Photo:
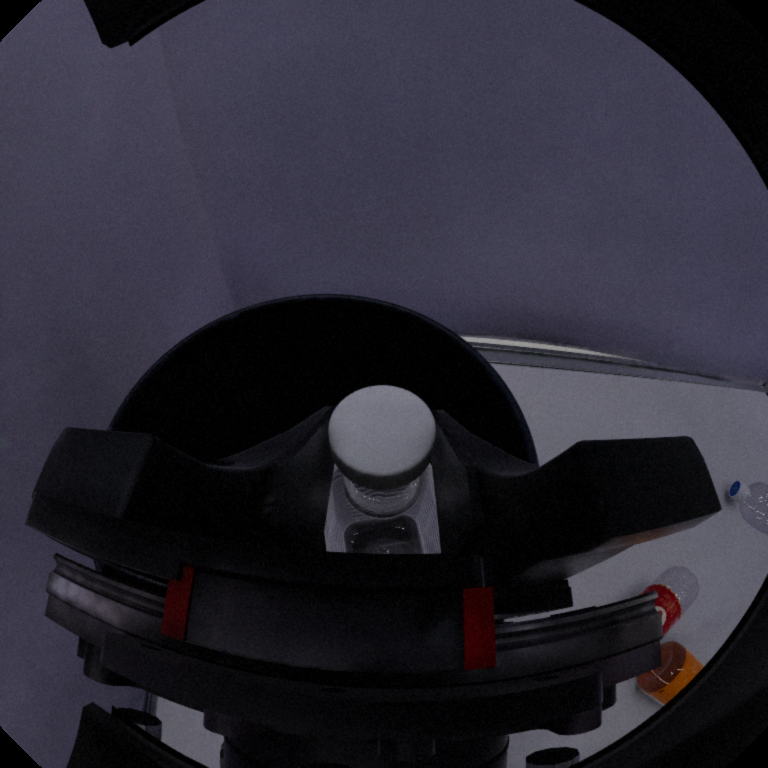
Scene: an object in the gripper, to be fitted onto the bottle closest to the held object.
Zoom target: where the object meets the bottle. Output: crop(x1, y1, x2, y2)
crop(270, 380, 470, 580)
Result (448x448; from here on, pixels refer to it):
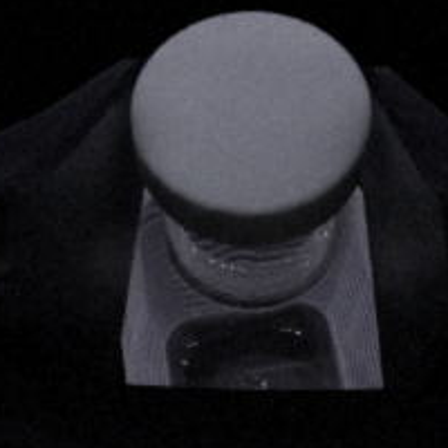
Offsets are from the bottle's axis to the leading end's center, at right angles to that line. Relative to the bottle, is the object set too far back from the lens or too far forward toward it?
Too far forward toward the lens, 4.9 mm.
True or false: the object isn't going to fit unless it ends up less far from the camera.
False
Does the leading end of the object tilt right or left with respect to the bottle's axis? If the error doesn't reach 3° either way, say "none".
none
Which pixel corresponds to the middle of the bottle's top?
(249, 194)
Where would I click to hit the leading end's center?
(251, 141)
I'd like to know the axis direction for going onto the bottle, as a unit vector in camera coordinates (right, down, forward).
[0.01, 0.62, 0.78]
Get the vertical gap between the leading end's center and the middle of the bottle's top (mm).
32.1
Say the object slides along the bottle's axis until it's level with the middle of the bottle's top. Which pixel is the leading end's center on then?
(253, 215)
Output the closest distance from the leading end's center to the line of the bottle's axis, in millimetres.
5.0
